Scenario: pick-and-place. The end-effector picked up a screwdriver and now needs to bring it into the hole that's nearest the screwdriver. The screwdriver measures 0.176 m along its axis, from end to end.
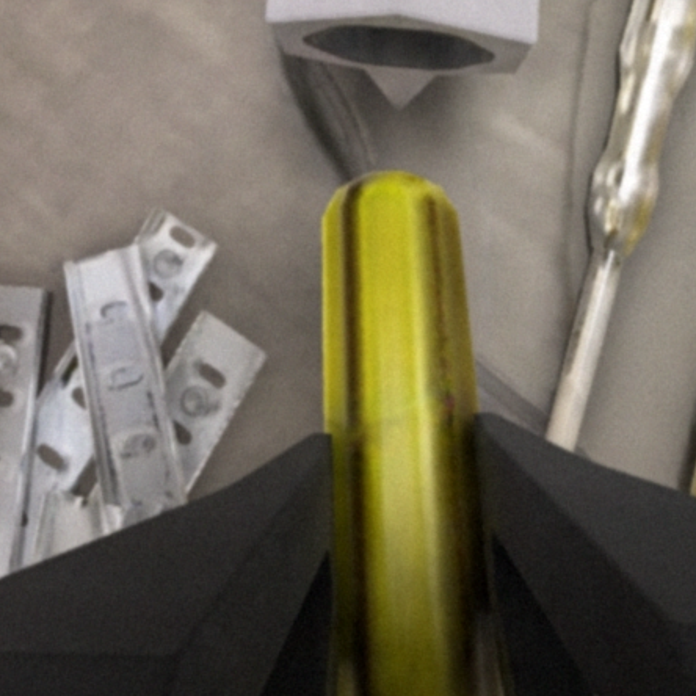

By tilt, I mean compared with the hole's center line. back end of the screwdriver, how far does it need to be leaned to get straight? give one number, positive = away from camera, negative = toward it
+11°
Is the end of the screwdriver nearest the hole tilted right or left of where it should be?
left
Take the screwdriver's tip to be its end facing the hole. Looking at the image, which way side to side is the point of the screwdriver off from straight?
Left
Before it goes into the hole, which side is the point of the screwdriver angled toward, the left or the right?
It's angled toward the left.
